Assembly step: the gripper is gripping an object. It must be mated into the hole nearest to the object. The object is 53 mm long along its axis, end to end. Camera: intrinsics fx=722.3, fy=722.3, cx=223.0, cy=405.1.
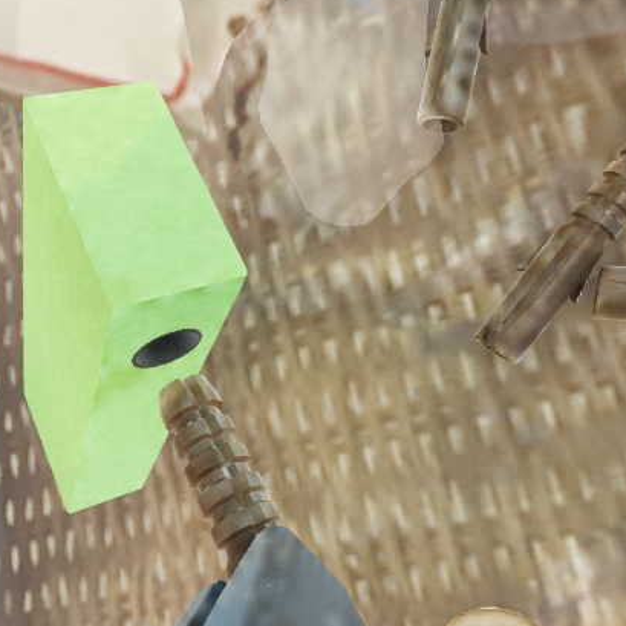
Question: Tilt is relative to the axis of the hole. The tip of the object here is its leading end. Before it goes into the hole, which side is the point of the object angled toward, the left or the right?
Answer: It's angled toward the left.
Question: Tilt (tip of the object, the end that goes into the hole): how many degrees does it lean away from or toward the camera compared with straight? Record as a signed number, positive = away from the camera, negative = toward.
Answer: 6°
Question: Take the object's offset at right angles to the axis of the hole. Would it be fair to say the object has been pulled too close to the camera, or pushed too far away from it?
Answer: pulled
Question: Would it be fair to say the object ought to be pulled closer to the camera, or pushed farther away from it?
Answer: pushed
